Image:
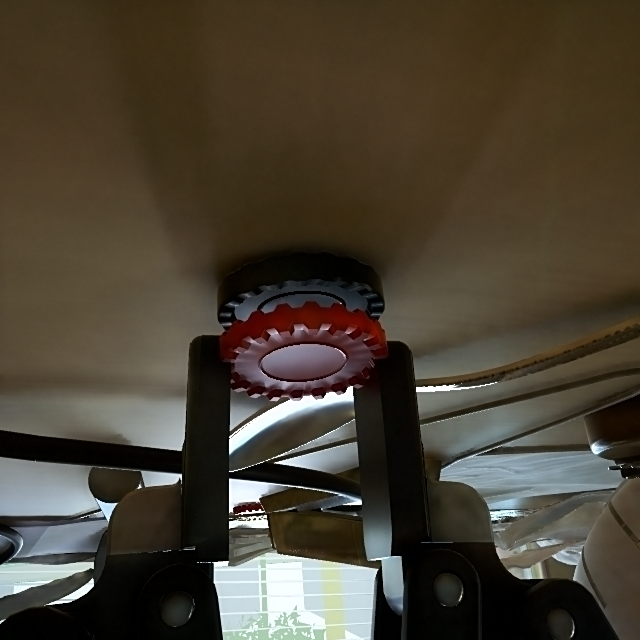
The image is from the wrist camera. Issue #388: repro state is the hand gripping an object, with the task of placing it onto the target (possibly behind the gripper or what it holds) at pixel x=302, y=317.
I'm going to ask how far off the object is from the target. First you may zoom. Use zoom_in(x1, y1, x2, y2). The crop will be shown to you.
zoom_in(120, 180, 450, 510)
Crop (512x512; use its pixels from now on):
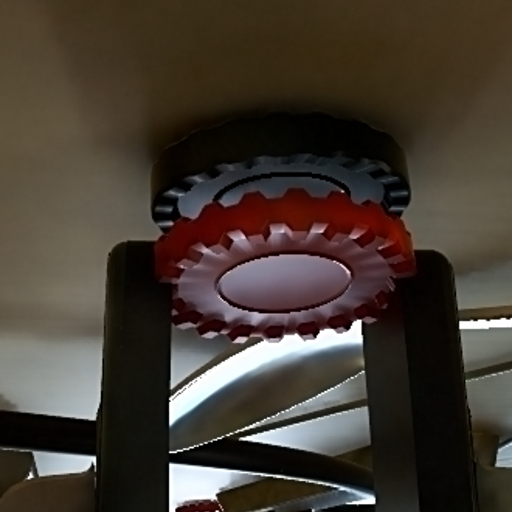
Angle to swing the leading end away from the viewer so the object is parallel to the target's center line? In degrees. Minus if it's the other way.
-7
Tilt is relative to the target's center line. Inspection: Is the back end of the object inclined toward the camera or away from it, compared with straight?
The back end is inclined 7° toward the camera.
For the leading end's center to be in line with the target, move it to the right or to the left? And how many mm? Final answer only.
Right, 0.4 mm
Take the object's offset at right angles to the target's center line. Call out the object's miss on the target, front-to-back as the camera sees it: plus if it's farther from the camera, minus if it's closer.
+1.7 mm
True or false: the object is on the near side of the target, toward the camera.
False
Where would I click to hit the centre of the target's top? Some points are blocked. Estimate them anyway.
(282, 213)
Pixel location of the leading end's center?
(282, 254)
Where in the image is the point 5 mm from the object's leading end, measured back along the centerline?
(285, 291)
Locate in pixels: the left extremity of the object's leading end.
(152, 265)
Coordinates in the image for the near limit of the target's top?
(278, 155)
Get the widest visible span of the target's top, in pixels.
260 px
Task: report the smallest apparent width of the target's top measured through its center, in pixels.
104 px
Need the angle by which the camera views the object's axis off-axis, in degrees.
63°
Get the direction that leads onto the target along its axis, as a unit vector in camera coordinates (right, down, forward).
[-0.08, -0.92, 0.39]
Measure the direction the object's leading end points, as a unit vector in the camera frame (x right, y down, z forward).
[-0.09, -0.87, 0.49]
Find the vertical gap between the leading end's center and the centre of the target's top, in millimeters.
4.7 mm
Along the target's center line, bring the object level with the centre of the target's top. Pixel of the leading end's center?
(279, 219)
